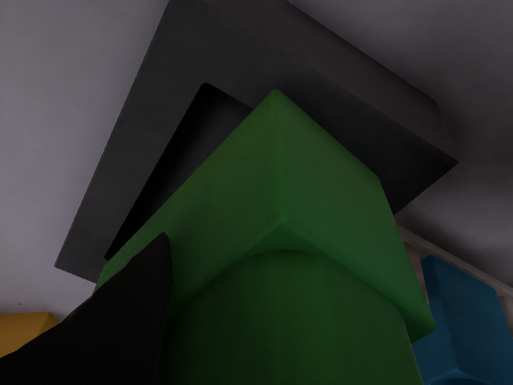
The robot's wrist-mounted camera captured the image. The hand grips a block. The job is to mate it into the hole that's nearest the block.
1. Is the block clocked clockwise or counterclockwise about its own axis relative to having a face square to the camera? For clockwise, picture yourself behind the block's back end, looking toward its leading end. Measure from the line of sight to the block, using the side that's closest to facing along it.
clockwise
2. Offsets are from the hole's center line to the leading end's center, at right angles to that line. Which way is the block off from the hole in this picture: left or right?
right
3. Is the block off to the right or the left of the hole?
It's off to the right.
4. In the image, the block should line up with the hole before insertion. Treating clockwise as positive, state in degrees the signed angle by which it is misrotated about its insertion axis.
+11°
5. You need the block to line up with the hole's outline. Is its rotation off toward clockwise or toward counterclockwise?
It's off toward clockwise.
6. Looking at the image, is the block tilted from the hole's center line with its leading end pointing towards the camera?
no
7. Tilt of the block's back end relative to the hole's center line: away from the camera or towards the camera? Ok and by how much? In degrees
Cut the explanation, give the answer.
towards, 8°
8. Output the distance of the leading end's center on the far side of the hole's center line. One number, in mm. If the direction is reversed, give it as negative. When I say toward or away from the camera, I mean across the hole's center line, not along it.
-5.9
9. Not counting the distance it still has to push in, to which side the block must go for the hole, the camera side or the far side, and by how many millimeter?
To the far side, 5.9 mm.
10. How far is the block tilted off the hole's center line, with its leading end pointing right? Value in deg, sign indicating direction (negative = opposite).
-4
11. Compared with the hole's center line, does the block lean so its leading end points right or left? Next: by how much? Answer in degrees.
left, 4°
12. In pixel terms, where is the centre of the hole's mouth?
[206, 217]
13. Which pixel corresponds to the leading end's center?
[229, 226]
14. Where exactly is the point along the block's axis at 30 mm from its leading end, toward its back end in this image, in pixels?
[218, 341]
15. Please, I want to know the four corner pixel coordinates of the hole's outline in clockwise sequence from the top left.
[203, 80], [346, 162], [208, 302], [103, 258]
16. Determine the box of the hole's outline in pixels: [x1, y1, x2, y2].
[103, 80, 346, 302]
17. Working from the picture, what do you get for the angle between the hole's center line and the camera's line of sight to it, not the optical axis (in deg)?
47°
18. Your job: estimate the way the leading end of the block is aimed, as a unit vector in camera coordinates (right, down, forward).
[0.01, -0.58, 0.81]
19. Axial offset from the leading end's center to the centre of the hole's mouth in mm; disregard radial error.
6.3 mm
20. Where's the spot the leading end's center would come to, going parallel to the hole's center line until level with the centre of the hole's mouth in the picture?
[233, 206]
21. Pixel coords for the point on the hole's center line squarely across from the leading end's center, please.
[201, 237]
